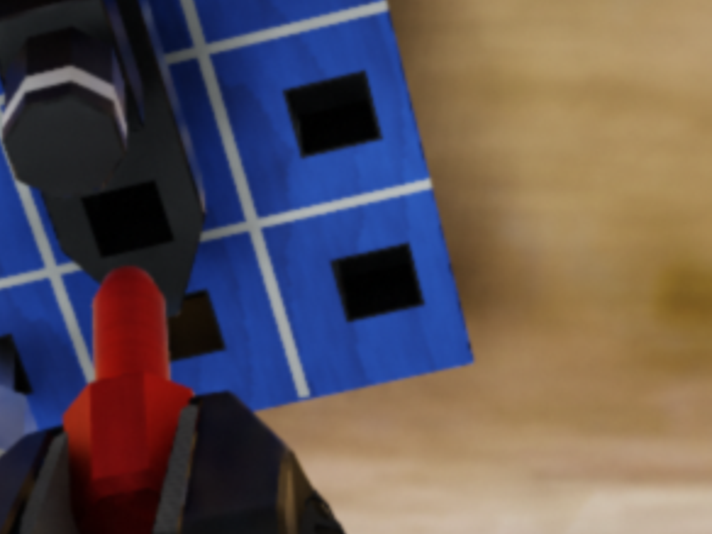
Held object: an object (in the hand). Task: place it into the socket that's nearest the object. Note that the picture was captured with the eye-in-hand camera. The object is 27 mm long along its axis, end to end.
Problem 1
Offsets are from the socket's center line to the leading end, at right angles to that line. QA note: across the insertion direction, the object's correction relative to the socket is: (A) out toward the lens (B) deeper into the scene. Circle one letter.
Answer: B

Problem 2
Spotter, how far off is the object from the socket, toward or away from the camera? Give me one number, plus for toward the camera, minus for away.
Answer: +8.0 mm

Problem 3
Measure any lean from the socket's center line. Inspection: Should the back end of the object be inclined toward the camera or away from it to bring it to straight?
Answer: The back end should be inclined 9° toward the camera.

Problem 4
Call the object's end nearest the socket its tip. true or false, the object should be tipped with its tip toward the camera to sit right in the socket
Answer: false
